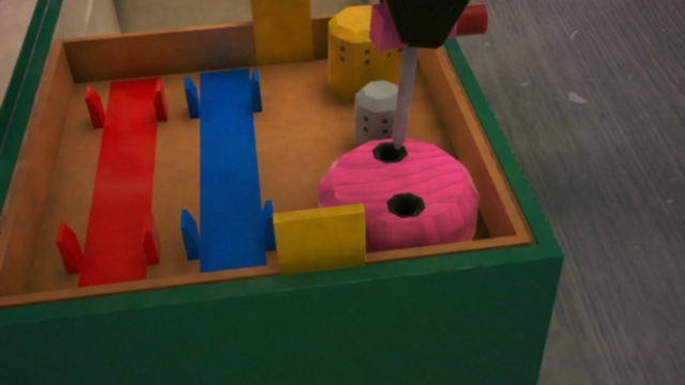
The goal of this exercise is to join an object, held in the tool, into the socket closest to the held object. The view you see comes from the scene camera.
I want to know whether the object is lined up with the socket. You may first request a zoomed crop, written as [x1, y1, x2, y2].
[350, 50, 480, 180]
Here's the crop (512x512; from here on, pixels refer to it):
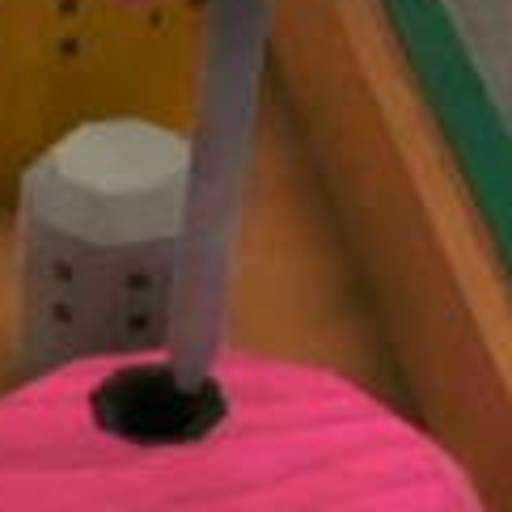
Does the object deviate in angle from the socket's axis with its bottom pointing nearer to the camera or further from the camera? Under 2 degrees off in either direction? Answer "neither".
Further
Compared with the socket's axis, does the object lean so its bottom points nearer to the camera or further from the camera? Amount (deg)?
3.3 degrees further
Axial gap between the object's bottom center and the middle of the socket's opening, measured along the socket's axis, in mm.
1 mm
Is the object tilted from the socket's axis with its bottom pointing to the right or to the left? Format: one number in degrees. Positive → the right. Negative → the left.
-5.1
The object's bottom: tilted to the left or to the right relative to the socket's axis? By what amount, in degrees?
5.1 degrees left
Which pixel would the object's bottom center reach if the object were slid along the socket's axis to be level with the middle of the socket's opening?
(187, 397)
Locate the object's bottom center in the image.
(187, 388)
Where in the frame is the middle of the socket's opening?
(157, 404)
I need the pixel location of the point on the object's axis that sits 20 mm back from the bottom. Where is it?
(216, 171)
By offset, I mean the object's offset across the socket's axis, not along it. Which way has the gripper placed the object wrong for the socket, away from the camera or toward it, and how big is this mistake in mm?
Away from the camera, 1 mm.
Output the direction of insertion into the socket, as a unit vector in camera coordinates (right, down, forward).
[0.03, 0.76, 0.65]
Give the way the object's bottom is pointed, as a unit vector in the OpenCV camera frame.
[-0.05, 0.72, 0.69]
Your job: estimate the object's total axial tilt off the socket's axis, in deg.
6.0
